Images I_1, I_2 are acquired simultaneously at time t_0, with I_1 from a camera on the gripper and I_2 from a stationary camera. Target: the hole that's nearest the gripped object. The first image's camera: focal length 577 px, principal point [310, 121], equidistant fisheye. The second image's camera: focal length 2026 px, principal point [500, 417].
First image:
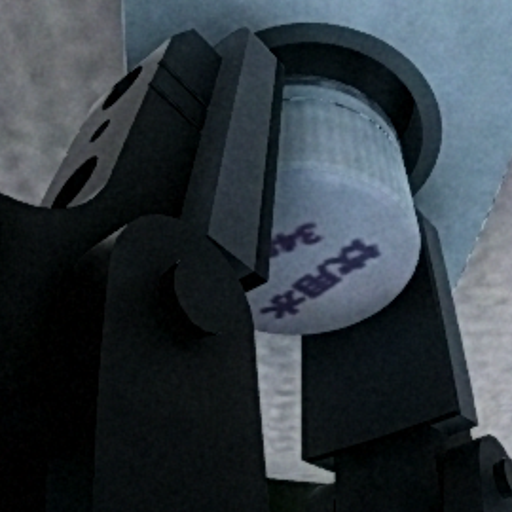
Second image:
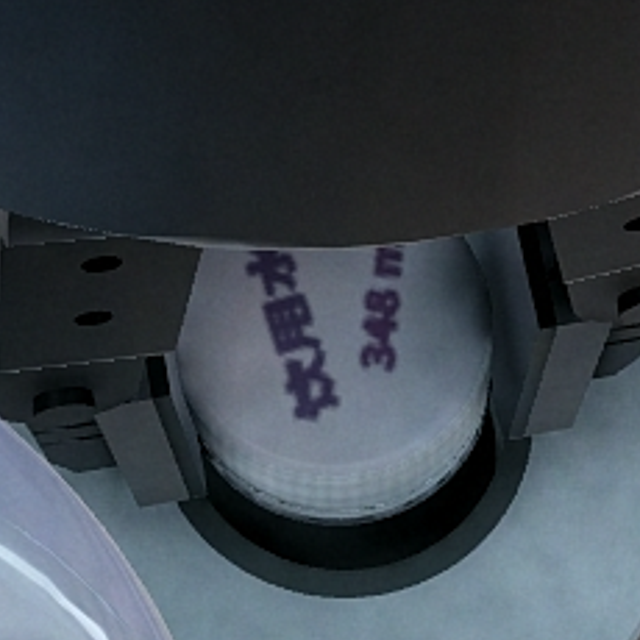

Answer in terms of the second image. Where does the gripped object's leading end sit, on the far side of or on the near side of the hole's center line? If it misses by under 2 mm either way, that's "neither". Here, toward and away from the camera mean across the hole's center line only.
far side
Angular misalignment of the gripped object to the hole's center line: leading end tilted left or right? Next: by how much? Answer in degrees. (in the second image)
0 degrees
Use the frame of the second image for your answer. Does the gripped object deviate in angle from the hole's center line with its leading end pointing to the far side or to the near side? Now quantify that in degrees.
5 degrees to the far side
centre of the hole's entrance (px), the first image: [311, 142]
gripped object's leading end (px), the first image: [295, 169]
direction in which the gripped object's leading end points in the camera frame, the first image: [-0.05, -0.54, 0.84]
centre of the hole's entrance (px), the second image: [344, 413]
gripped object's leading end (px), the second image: [337, 373]
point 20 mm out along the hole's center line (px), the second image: [348, 345]
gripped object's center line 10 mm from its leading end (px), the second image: [338, 348]
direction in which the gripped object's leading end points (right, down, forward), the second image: [-0.08, 0.23, 0.97]
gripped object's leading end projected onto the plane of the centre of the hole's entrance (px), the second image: [337, 386]
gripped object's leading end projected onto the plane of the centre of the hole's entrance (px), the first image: [296, 152]
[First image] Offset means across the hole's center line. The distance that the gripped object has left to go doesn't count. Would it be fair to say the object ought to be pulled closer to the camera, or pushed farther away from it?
pulled
